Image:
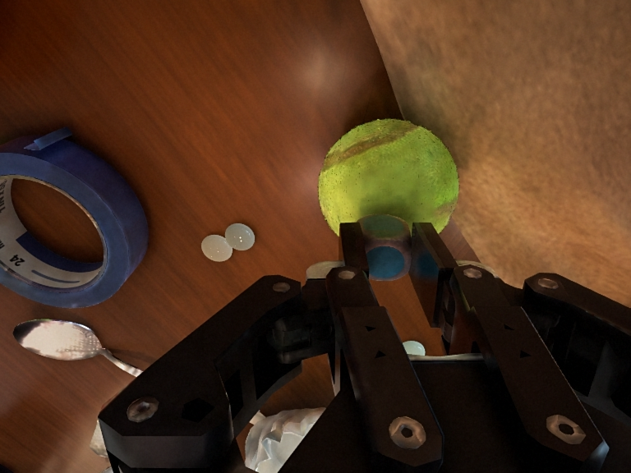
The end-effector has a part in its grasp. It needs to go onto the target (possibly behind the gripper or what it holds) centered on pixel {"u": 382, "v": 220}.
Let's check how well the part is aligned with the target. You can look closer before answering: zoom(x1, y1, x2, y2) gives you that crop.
zoom(320, 180, 420, 280)
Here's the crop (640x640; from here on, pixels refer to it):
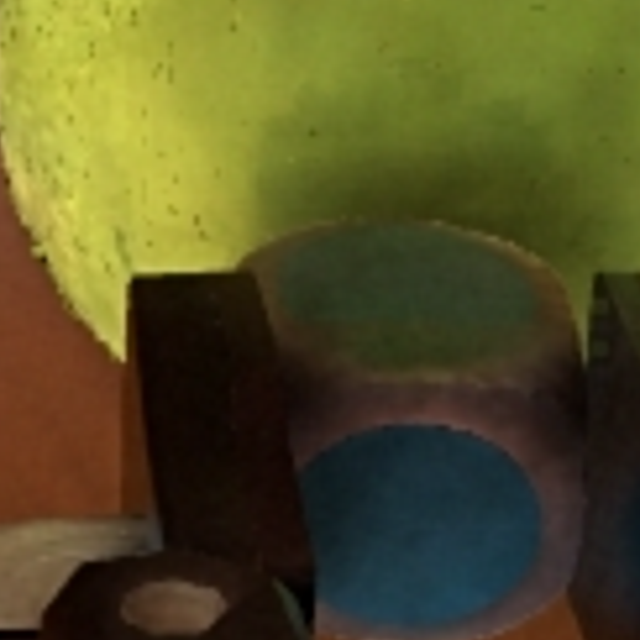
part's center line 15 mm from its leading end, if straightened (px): (363, 473)
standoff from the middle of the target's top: 6.5 mm
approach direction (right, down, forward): [0.18, -0.53, 0.83]
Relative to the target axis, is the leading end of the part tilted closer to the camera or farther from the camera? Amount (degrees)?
farther, 3°
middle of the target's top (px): (404, 262)
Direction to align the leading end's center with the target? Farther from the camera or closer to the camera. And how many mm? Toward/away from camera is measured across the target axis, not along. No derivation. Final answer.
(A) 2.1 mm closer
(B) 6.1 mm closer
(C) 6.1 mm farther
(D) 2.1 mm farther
A
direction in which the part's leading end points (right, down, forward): [0.00, -0.50, 0.87]
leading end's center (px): (380, 340)
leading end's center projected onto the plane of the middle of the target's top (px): (386, 288)
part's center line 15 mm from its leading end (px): (412, 467)
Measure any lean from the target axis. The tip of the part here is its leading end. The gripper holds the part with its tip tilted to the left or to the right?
The tip is tilted to the left.
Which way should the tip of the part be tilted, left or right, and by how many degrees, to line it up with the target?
Right, 11 degrees
